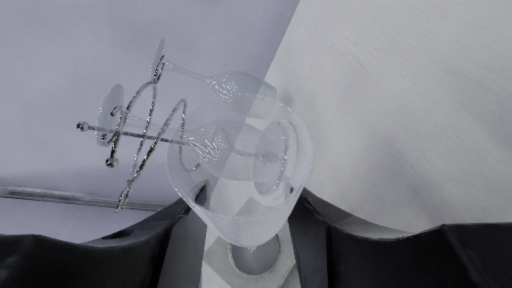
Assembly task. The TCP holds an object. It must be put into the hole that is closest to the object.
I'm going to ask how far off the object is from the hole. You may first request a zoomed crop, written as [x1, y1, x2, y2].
[140, 98, 330, 288]
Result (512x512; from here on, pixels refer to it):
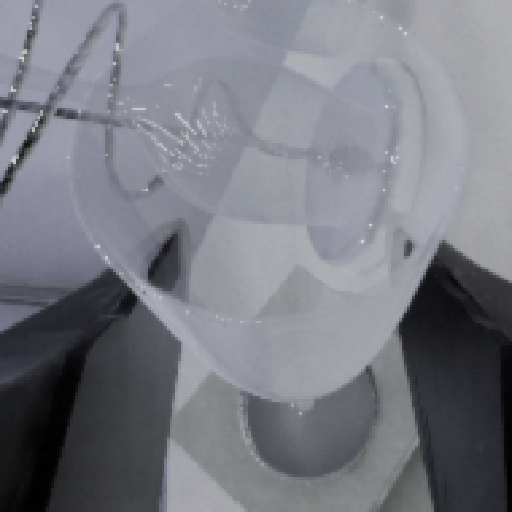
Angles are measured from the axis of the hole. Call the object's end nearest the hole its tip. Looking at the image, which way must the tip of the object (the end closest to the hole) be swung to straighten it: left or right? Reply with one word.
right
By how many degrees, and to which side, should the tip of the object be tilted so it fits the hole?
5° to the right
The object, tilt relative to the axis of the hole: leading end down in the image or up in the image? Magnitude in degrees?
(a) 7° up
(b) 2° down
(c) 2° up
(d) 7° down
c
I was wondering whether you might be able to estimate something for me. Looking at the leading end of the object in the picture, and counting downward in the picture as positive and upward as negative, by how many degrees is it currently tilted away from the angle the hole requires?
-2°
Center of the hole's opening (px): [308, 397]
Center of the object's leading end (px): [306, 404]
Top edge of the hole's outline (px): [308, 327]
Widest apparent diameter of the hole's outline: 150 px
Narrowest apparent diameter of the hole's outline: 138 px
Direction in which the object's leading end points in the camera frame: [0.02, 0.56, 0.83]
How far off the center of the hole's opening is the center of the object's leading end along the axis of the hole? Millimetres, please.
Hard to tell from nearly end-on: roughly 0 to 16 mm. A side view would help.
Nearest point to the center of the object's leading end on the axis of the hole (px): [306, 394]
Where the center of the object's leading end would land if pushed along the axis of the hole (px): [308, 407]
